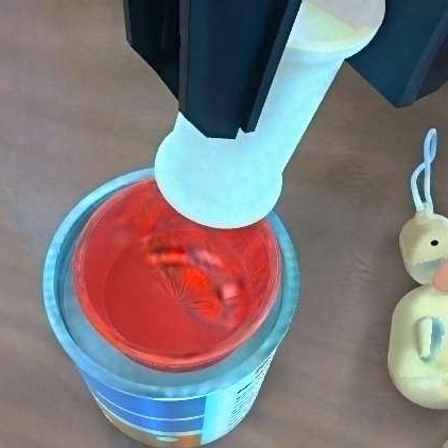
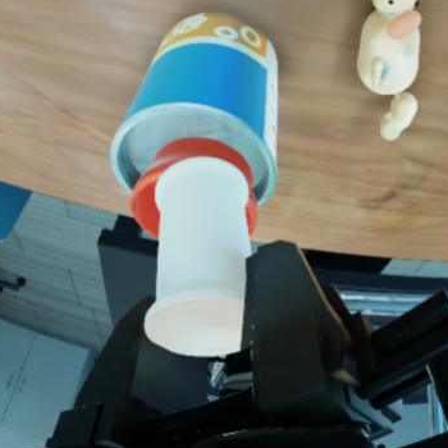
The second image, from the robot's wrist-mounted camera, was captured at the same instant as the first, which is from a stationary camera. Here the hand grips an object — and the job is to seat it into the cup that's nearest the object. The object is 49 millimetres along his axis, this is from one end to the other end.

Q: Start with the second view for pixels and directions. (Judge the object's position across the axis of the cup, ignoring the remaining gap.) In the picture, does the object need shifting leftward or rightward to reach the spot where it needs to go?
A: It needs shifting leftward.
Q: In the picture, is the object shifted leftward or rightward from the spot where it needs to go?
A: It's shifted rightward.
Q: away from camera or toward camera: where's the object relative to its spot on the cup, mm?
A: toward camera, 21.4 mm
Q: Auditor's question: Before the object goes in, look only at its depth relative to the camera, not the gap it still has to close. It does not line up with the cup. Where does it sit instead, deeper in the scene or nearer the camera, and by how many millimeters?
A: Nearer the camera, 21.4 mm
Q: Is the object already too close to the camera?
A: Yes
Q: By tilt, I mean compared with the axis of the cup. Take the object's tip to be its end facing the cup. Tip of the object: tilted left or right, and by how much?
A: Left by 10°
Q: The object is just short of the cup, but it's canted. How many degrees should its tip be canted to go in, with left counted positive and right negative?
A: -10°
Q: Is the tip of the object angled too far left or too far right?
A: Too far left
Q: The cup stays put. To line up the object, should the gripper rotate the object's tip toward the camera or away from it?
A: Rotate the tip 9° toward the camera.
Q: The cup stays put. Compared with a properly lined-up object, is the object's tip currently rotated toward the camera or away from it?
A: The tip is rotated 9° away from the camera.
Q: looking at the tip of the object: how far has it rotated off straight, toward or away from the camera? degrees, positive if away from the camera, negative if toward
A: +9°
